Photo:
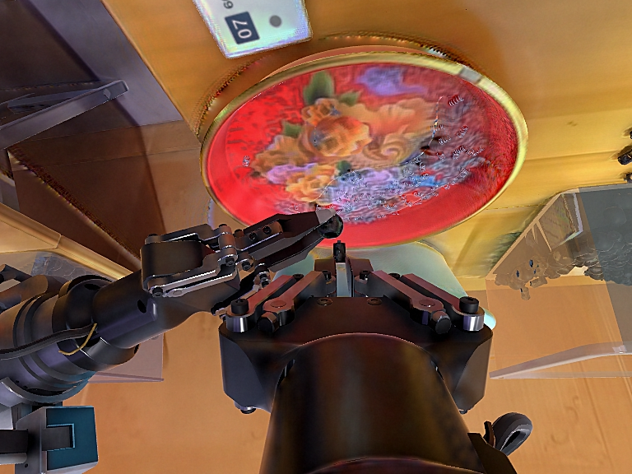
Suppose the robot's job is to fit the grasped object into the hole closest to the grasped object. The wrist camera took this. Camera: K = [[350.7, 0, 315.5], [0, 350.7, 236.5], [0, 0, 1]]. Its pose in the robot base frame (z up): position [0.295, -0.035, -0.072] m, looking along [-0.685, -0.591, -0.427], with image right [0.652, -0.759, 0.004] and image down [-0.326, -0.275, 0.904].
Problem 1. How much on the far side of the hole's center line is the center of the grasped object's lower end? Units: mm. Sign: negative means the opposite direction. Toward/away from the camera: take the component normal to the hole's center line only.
2.2
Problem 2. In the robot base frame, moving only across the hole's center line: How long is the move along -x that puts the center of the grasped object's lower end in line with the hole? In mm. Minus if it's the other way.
2.4
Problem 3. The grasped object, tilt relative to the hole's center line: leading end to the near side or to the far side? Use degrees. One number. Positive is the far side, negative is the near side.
-16
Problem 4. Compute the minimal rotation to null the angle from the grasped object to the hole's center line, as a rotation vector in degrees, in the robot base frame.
[-11, 12, 0]
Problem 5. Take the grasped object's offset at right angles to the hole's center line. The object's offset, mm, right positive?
5.7 mm
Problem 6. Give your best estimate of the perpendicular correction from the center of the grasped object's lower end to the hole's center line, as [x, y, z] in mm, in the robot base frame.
[-2.4, 5.6, 0.0]
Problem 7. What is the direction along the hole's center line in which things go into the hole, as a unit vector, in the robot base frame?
[0.00, 0.00, -1.00]
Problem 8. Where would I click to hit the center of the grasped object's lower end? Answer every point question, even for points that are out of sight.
(339, 240)
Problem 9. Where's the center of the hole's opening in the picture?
(330, 235)
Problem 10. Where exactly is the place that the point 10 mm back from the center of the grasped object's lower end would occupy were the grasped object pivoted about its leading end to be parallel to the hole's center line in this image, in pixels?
(339, 254)
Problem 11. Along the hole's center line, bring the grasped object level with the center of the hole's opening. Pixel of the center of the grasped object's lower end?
(339, 236)
